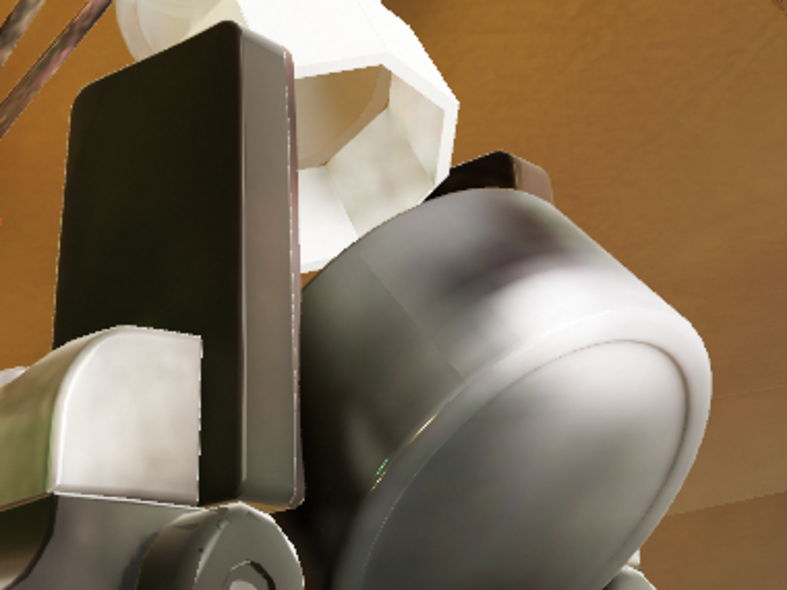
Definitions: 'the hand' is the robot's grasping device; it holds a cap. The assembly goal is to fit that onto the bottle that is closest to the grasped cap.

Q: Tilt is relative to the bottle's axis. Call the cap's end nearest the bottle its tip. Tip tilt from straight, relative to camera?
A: 2° away from the camera.

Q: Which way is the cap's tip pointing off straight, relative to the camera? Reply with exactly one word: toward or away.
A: away

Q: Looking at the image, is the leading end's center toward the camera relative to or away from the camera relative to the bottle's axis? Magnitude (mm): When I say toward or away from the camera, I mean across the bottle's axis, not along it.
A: Toward, 0.2 mm

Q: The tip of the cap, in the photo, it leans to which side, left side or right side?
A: left

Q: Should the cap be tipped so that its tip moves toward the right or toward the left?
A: Its tip should move toward the right.

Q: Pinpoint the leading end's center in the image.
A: (412, 361)

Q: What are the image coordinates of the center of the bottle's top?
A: (322, 172)

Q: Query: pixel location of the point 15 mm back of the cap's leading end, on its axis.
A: (520, 490)

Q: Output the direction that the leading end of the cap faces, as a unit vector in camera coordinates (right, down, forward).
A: [-0.49, -0.43, 0.76]

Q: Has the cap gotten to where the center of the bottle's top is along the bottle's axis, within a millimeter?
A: No

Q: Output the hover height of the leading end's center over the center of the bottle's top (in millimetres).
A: 24.3 mm

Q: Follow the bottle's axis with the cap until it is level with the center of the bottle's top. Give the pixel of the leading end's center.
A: (322, 171)

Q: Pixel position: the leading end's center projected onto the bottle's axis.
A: (411, 362)
